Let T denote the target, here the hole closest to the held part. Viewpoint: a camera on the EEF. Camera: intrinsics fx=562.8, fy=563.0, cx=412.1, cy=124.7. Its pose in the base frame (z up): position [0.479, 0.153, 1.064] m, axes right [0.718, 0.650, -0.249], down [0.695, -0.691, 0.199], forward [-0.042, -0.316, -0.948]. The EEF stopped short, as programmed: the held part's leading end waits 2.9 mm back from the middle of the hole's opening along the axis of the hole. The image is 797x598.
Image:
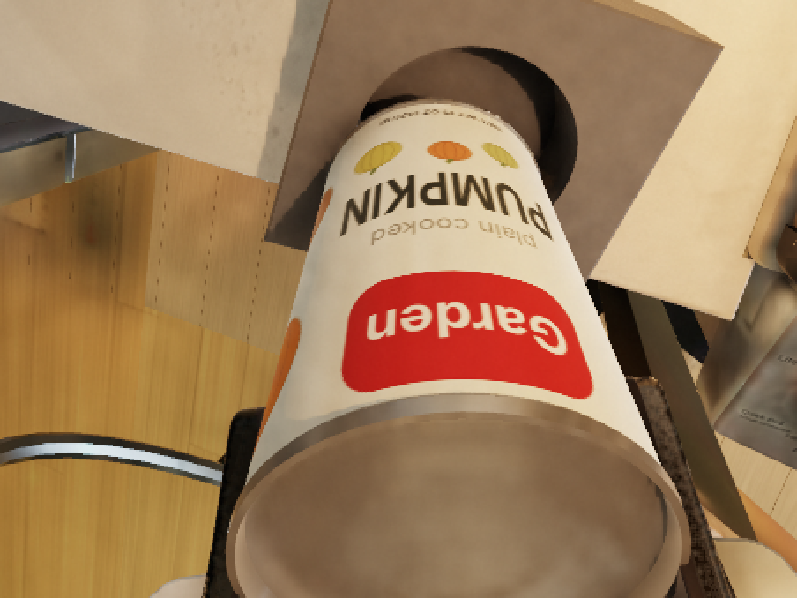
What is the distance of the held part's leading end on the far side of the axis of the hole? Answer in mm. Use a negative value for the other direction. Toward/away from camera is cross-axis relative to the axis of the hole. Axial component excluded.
13.8
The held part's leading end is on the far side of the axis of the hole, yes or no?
Yes
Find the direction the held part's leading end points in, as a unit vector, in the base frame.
[-0.33, 0.00, -0.94]
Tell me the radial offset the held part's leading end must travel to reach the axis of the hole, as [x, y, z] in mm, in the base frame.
[-1.6, 18.9, 0.6]
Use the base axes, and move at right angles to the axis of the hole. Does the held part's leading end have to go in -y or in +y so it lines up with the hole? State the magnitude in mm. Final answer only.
+y, 18.9 mm
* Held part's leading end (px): (432, 198)
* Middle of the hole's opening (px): (465, 154)
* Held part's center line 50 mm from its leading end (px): (439, 299)
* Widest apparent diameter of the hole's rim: 224 px
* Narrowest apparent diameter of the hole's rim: 197 px
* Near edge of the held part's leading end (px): (417, 98)
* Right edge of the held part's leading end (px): (540, 185)
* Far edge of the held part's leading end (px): (444, 283)
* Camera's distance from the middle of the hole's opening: 19.1 cm
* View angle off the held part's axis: 32 degrees
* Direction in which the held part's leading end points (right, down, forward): [0.00, -0.42, 0.91]
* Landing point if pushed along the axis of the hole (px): (432, 193)
